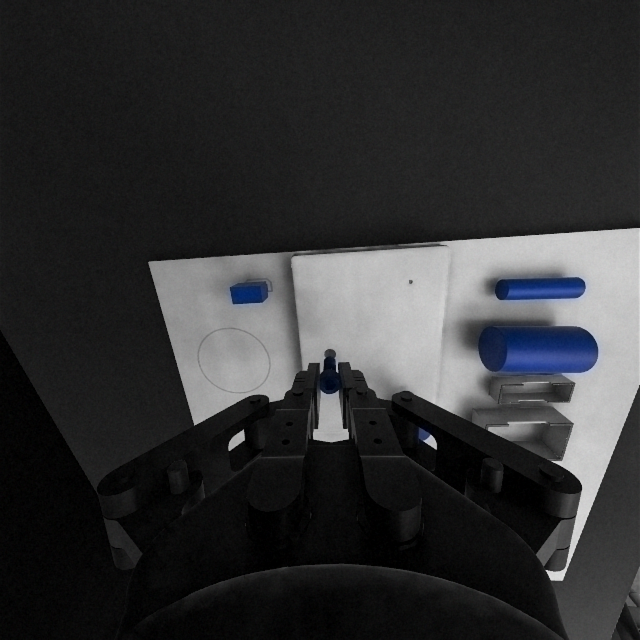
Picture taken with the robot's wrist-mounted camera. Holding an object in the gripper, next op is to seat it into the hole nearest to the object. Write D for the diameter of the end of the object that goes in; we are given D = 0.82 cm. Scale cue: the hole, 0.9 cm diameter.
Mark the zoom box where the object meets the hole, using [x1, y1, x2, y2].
[270, 300, 370, 400]
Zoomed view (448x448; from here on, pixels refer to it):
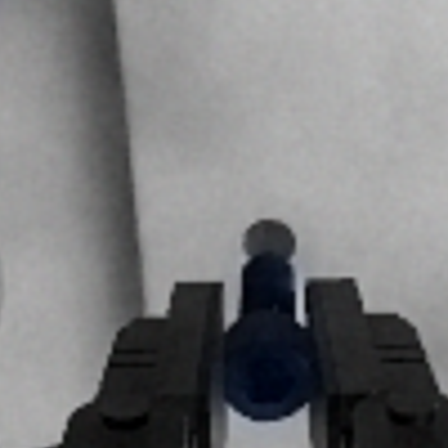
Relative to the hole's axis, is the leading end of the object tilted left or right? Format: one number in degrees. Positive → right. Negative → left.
0
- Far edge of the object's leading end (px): x=267, y=298
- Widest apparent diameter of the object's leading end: 54 px
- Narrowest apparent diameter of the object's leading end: 46 px
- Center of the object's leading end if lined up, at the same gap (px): x=267, y=299
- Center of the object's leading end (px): x=268, y=274
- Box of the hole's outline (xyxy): [242, 220, 294, 267]
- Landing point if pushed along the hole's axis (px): x=269, y=220
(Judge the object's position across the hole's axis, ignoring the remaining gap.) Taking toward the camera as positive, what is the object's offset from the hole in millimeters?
4.3 mm
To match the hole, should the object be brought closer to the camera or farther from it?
Farther
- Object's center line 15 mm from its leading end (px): x=267, y=328
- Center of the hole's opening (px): x=268, y=243
